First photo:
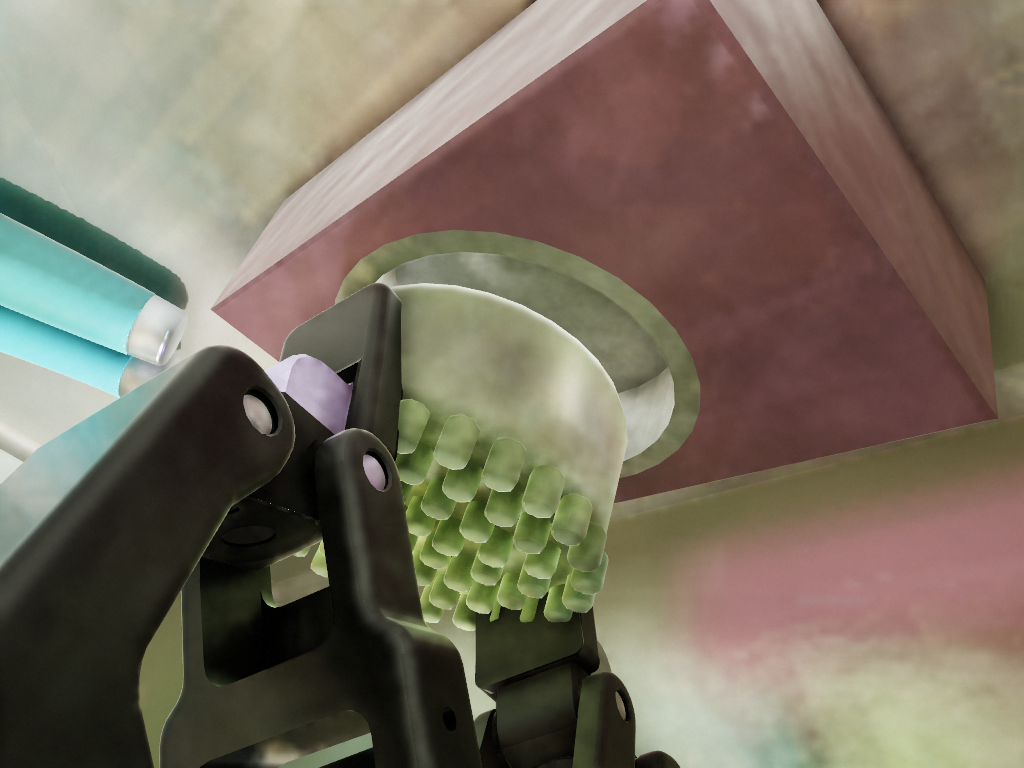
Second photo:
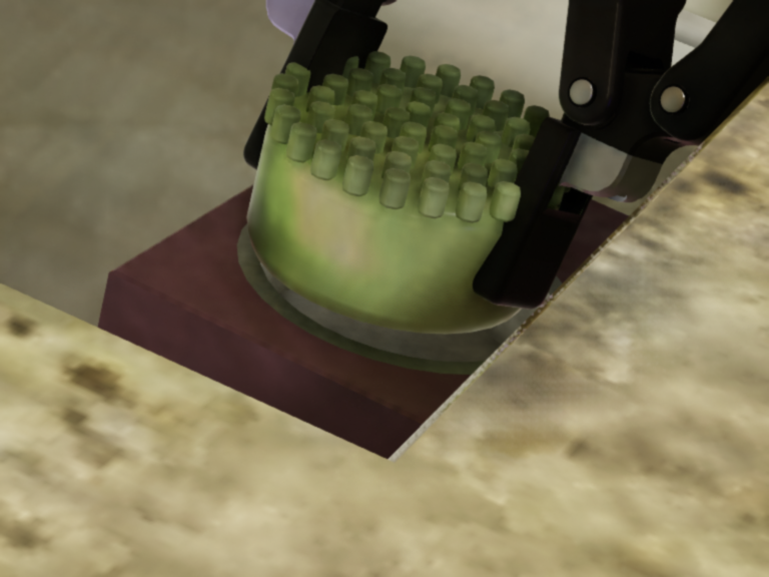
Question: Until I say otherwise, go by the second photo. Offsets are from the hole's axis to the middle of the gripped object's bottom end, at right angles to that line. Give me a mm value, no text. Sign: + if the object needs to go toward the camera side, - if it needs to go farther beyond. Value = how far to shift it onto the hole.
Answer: -4.4

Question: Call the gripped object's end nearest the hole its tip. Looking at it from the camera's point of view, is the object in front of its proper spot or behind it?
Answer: front

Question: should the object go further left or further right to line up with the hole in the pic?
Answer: further right

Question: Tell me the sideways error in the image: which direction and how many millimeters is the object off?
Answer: Left, 4.5 mm

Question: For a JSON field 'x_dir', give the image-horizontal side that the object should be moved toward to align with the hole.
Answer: right
